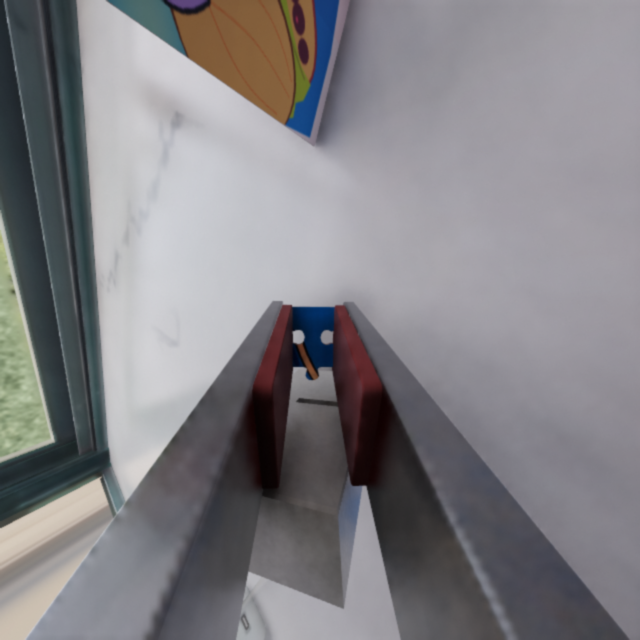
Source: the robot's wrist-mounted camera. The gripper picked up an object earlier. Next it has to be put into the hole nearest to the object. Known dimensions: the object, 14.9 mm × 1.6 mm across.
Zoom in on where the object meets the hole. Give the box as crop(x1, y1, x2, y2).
crop(230, 290, 400, 460)
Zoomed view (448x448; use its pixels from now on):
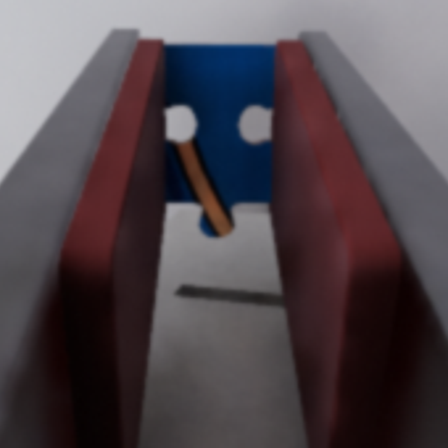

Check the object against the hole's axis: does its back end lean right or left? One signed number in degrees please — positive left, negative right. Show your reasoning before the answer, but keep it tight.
Leading end at (216, 235)
20 mm back along its center line: (217, 82)
If it were straight, that would be at (205, 83)
The difference has a component of 12.5 px right
At about 7.99 px/mm, that's 12.5 / 7.99 = 1.6 mm
Its back end leans asin(1.6 / 20) = 5° that way, so its leading end points left
Answer: -5

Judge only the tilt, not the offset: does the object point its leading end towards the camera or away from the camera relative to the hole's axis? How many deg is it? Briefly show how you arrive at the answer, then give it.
If it were straight, the object would be seen about 68° from end-on
It's seen about 68° from end-on
Its back end leans 68 - 68 = 0°
Answer: 0 degrees

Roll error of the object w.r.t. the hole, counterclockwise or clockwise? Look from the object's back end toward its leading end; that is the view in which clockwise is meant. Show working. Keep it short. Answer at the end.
Across its leading end, its midline runs from (199, 235) to (233, 235)
Matched to the hole, that would run from (200, 233) to (232, 237)
So it's rolled about 21° counterclockwise
Answer: counterclockwise

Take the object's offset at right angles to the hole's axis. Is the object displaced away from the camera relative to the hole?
Yes

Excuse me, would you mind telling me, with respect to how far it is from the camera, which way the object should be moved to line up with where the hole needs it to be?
Nearer the camera
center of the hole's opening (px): (235, 296)
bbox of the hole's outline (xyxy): [172, 284, 301, 308]
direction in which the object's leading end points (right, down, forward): [-0.01, 0.99, 0.12]
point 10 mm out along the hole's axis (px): (230, 221)

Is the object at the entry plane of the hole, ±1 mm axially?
no
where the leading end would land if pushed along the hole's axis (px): (220, 288)
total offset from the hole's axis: 3.1 mm
